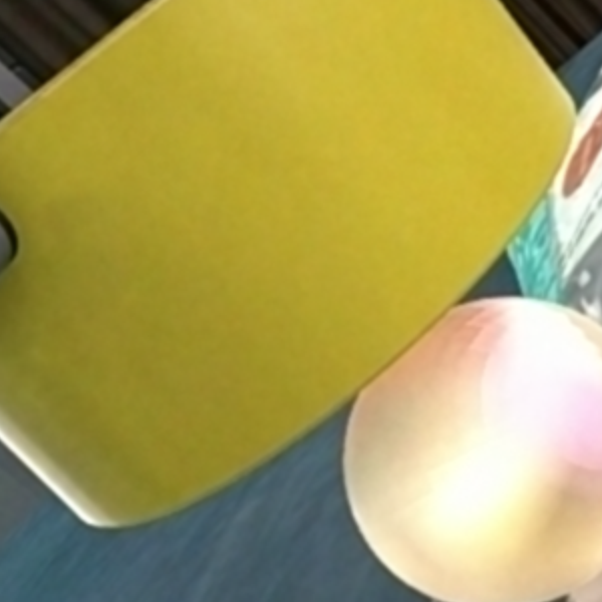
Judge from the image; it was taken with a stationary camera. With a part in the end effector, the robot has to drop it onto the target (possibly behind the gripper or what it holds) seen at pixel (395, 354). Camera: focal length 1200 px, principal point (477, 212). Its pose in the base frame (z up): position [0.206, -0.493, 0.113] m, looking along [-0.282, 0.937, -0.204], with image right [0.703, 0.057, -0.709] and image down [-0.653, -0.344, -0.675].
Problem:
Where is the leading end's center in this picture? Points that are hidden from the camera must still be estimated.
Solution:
(324, 287)

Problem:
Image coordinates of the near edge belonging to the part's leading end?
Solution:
(399, 361)

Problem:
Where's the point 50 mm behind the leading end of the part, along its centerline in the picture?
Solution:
(116, 49)

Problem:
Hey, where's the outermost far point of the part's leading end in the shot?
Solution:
(278, 242)

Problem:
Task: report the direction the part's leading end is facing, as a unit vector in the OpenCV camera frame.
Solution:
[0.60, 0.75, 0.29]

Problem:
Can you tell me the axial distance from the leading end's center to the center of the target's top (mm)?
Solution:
14.9 mm

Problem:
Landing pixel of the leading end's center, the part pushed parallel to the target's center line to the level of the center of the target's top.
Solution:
(389, 346)

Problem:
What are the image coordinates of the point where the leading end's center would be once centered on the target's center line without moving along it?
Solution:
(328, 293)

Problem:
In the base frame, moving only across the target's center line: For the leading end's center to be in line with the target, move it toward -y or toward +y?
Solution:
-y

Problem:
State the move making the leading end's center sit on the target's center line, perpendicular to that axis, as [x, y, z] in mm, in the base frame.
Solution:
[2.7, -6.7, 0.0]

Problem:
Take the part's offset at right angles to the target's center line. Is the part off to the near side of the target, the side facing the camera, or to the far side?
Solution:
far

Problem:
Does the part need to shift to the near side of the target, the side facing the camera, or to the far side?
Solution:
near

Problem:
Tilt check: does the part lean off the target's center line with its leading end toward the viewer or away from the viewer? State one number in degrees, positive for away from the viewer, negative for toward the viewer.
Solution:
6.1

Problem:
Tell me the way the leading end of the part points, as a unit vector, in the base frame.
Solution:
[-0.15, 0.05, -0.99]

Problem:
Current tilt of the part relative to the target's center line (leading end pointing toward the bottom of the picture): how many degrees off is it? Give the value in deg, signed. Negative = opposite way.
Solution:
6.7

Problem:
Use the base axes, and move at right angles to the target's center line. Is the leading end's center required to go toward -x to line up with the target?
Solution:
No
